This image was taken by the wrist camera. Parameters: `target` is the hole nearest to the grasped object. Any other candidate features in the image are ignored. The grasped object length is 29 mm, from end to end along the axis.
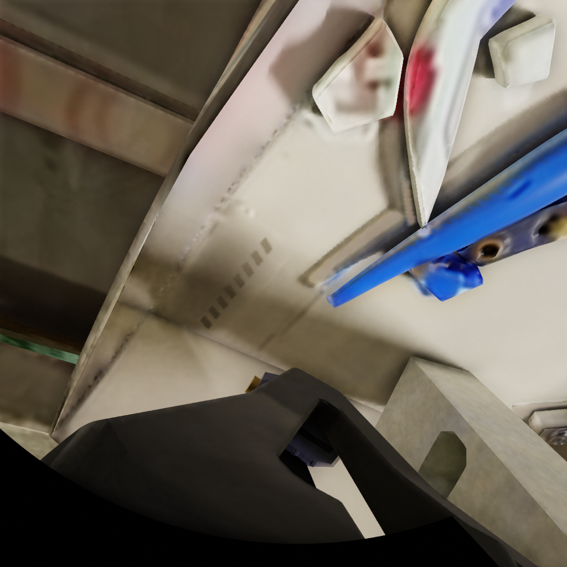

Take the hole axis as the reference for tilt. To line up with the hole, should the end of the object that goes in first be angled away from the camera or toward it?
away

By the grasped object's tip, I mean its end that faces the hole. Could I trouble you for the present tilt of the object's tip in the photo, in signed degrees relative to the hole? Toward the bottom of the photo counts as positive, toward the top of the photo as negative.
+21°

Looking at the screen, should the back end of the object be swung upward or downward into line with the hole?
downward

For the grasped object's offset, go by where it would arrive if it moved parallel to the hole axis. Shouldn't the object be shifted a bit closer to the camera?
Yes
